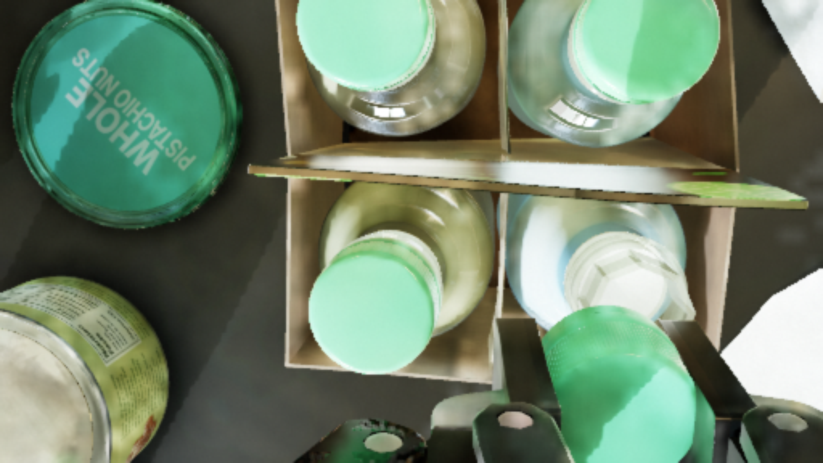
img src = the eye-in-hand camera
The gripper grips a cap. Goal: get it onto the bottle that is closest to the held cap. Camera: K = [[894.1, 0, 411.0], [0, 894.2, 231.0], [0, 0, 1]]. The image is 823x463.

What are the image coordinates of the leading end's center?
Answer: (602, 369)
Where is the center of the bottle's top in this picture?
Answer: (641, 313)
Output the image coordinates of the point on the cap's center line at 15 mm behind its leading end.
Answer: (619, 411)
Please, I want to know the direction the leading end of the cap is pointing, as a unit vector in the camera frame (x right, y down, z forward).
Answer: [0.02, -0.31, 0.95]
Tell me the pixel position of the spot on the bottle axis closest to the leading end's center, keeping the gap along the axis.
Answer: (657, 334)
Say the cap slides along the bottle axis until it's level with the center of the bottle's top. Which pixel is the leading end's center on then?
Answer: (590, 345)
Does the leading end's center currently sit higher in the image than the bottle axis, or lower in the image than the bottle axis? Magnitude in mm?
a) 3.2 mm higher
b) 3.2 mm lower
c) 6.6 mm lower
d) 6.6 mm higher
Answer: c
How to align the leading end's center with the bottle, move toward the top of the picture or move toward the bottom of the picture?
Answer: up
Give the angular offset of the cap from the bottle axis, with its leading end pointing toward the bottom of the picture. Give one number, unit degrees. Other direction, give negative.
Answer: -10.0
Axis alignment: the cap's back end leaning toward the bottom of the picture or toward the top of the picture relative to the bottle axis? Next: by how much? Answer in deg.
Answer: down, 10.0°
